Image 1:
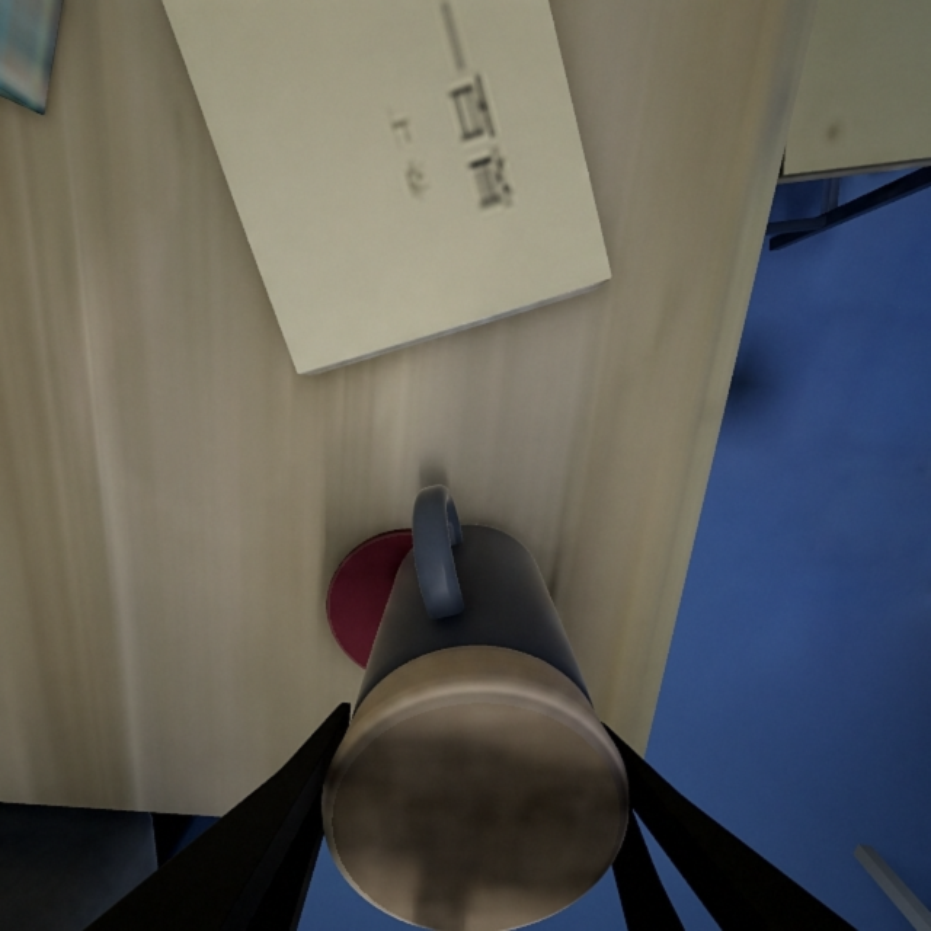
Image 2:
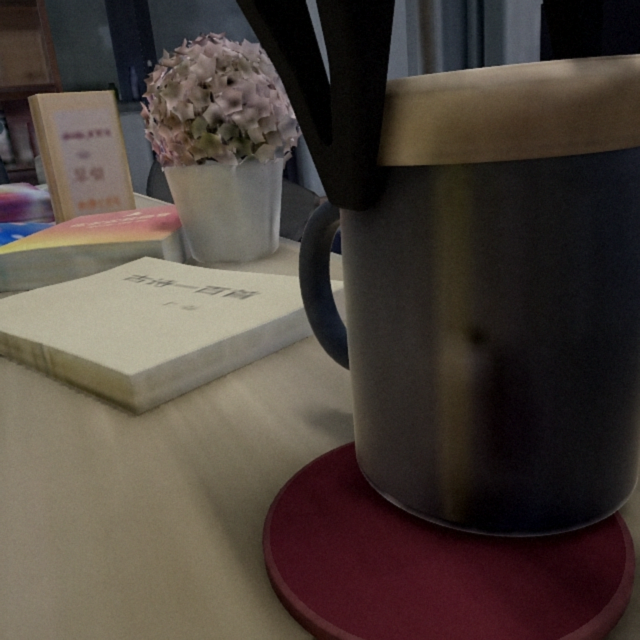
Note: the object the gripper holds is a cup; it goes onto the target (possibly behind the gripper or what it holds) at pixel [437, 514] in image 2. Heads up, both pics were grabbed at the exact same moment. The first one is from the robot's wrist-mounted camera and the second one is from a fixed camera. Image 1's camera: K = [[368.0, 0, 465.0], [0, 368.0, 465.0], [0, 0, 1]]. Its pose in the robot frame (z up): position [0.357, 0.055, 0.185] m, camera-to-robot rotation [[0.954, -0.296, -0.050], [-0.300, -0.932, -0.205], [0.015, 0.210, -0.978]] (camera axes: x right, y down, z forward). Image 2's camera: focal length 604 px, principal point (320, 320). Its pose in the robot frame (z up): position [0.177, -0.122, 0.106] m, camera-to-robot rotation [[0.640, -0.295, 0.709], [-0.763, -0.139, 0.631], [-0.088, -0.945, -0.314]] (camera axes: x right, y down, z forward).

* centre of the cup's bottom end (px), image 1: (468, 594)
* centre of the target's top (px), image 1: (411, 611)
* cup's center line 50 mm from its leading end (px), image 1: (471, 662)
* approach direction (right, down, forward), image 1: [-0.01, -0.21, 0.98]
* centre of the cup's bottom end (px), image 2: (488, 450)
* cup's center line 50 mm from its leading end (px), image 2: (488, 292)
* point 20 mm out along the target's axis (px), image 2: (435, 447)
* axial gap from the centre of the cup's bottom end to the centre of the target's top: 2 mm
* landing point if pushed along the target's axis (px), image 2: (488, 456)
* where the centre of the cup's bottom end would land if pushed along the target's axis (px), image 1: (468, 592)

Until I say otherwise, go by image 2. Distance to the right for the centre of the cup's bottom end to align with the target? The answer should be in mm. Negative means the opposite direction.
-14

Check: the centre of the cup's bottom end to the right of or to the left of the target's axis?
right

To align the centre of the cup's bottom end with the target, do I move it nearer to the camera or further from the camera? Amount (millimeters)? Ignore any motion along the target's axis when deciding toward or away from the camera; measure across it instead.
nearer, 30 mm

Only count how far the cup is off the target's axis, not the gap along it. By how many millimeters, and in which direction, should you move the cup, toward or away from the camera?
30 mm toward the camera

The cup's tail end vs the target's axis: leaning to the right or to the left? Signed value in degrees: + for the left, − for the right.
0

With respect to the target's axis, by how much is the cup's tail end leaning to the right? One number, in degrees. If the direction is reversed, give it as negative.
0
